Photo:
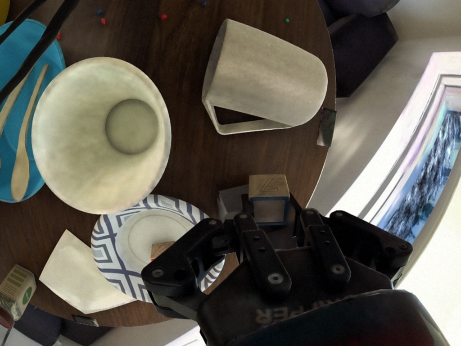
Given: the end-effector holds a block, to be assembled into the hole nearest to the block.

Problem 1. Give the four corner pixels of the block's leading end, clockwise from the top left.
[250, 202], [283, 201], [287, 225], [249, 226]

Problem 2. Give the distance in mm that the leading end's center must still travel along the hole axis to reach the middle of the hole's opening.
7 mm

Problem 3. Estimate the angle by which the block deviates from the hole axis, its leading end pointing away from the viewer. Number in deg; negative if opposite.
-1

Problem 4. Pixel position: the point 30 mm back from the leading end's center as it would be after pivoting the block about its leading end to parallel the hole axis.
[268, 185]

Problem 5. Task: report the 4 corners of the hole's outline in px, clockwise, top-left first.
[240, 211], [272, 202], [288, 226], [252, 237]

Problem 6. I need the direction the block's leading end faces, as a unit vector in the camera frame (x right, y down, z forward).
[0.08, 0.85, 0.52]

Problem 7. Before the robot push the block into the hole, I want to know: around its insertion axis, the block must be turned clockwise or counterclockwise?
Counterclockwise

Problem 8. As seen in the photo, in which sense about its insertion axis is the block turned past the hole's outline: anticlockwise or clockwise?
clockwise

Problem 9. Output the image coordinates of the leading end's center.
[267, 213]

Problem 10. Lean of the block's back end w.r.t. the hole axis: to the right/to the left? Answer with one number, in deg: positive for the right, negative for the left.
0

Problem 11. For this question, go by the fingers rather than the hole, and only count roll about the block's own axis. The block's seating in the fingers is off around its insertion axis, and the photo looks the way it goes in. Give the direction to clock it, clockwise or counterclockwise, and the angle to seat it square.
counterclockwise, 6°

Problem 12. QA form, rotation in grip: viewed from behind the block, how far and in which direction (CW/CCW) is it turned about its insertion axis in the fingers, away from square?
6° CW

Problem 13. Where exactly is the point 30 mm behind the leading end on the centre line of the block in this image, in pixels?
[268, 184]

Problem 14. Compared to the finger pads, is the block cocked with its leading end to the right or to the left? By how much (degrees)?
Right, 3°

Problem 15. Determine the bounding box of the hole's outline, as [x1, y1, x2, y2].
[240, 202, 288, 237]

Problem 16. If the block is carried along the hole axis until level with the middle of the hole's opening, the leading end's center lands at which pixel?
[267, 219]

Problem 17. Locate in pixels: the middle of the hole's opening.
[263, 218]
